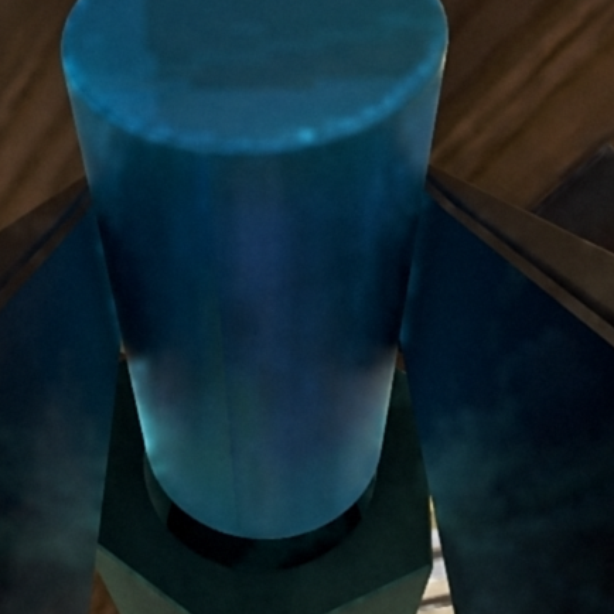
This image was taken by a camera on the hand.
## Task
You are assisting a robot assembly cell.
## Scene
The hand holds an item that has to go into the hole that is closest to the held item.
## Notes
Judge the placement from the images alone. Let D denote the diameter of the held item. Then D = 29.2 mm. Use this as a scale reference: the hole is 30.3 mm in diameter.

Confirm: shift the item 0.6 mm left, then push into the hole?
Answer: No. Swing the item's back end 4.2° closer to the camera, pivoting on its leading end. Then make that move, and slide it straight in.
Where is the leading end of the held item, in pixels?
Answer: (262, 429)
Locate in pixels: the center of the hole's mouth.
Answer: (258, 454)
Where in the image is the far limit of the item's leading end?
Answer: (255, 335)
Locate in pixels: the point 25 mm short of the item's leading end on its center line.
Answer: (258, 304)
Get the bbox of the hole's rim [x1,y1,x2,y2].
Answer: [144, 354, 376, 571]
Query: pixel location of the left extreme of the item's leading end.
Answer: (145, 434)
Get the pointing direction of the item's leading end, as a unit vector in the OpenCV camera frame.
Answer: [0.09, 0.66, 0.74]
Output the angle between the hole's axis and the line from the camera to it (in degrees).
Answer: 25.2
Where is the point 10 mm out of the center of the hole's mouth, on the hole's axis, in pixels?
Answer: (256, 418)
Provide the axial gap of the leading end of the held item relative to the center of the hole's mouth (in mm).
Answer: 6.7
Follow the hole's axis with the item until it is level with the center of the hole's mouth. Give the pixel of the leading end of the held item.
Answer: (263, 453)
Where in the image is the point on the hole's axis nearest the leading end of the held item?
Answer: (257, 431)
